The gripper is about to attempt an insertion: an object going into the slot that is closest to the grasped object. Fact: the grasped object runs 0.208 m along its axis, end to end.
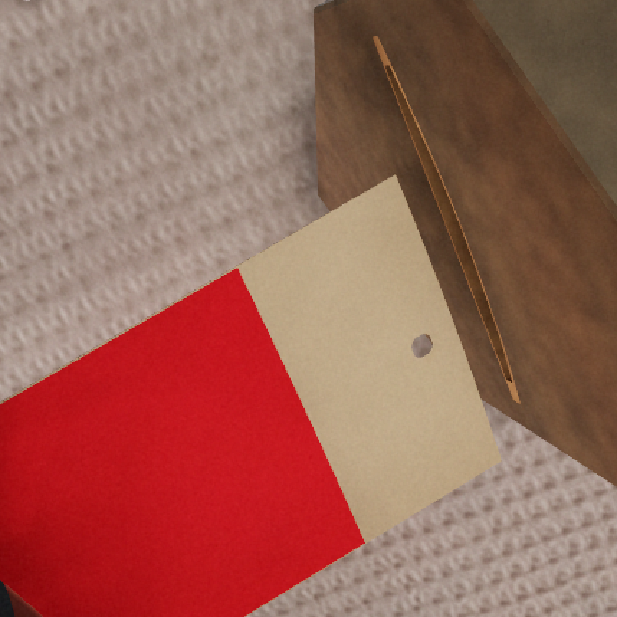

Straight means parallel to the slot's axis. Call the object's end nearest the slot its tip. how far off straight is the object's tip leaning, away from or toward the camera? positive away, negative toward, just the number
+9°

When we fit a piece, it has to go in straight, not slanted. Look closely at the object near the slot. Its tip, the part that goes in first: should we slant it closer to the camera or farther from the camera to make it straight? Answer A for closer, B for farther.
A

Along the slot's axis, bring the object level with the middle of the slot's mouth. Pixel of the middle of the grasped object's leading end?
[493, 306]

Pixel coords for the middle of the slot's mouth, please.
[457, 236]

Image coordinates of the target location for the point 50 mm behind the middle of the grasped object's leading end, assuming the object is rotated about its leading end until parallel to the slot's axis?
[240, 441]

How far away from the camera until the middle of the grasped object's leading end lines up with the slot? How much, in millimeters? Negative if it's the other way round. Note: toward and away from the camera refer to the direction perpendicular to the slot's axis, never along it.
-2.6

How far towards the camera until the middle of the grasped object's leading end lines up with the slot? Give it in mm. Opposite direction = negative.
+2.6

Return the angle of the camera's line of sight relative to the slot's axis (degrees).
70°

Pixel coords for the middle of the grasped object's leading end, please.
[454, 327]

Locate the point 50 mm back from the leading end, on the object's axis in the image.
[249, 448]
